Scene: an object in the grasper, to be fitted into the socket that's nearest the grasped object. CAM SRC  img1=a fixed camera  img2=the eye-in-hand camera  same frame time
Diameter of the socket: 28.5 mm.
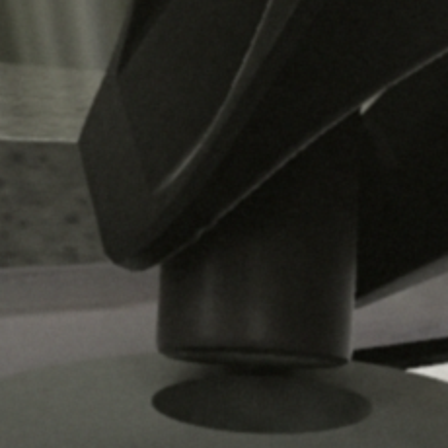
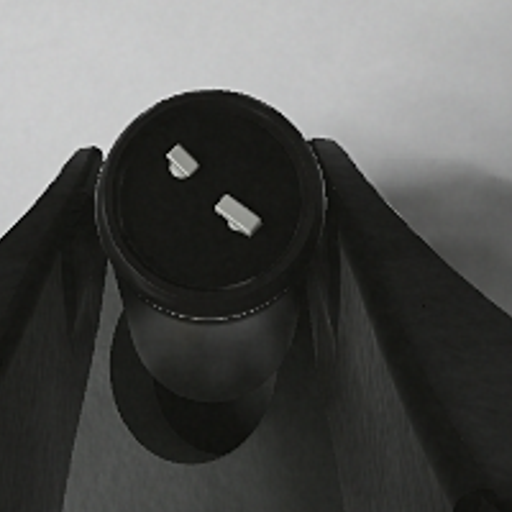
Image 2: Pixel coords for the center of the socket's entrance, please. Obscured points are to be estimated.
(192, 355)
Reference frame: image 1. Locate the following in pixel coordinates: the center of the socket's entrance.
(266, 399)
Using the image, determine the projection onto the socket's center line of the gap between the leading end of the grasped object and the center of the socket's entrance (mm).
3.4 mm
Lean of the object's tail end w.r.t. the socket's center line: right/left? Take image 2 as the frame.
right
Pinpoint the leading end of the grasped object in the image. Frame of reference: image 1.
(256, 362)
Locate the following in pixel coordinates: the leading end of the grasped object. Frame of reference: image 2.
(213, 305)
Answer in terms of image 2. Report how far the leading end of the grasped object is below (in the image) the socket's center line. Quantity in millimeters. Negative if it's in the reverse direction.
-6.8
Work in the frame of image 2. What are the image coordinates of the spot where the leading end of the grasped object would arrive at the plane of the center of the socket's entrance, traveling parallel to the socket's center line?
(217, 308)
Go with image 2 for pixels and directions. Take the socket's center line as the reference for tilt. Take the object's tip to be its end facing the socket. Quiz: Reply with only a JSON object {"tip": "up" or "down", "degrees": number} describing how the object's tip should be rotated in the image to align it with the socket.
{"tip": "up", "degrees": 11}
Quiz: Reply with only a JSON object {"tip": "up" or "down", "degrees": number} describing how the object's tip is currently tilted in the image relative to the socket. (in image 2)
{"tip": "down", "degrees": 11}
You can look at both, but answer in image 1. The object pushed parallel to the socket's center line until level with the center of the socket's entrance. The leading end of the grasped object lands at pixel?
(255, 384)
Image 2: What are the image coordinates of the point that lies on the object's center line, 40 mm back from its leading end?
(210, 200)
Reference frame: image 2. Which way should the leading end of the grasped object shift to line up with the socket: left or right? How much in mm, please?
left, 4.2 mm
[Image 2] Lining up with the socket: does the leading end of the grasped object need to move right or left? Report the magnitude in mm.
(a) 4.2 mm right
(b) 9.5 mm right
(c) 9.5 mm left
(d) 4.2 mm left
d
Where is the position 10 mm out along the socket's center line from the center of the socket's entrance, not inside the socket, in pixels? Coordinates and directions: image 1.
(270, 325)
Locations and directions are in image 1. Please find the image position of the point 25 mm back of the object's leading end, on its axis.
(265, 196)
